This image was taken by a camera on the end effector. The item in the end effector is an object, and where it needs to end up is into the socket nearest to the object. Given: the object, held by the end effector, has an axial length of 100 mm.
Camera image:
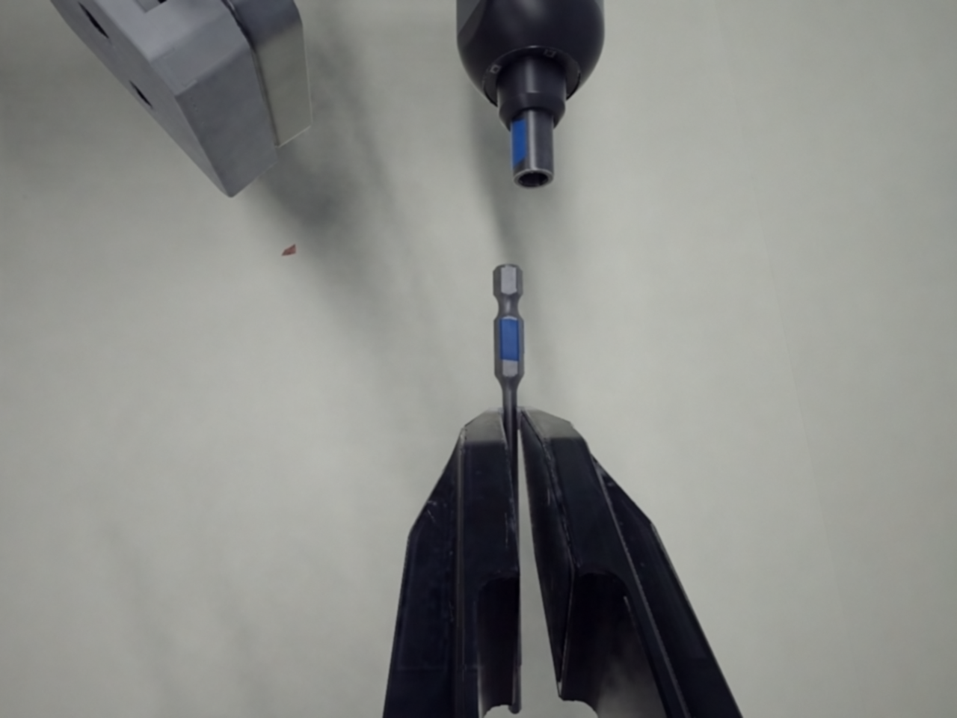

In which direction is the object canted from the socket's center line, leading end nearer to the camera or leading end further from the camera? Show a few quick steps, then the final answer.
If it were straight, the object would be seen about 74° from end-on
It's seen about 76° from end-on
Its tail end leans 76 - 74 = 2° further from the camera, so its leading end points nearer to the camera
Final answer: nearer

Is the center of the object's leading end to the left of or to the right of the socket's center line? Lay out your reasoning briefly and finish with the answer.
Leading end at (507, 266), socket at (533, 179)
Gap along the axis ≈ 21.7 mm
Pushed straight in, it lands at (506, 178)
Its miss has a component of 27.2 px to the left
Scale that way ≈ 4.17 px/mm
Offset = 27.2 / 4.17 = 6.5 mm
Final answer: left

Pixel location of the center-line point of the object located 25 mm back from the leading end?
(509, 372)

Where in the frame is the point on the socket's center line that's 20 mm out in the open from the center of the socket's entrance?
(535, 260)

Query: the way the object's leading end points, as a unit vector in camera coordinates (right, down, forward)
[-0.01, -1.00, 0.06]

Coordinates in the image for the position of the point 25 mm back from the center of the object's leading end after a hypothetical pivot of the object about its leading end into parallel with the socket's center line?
(509, 372)
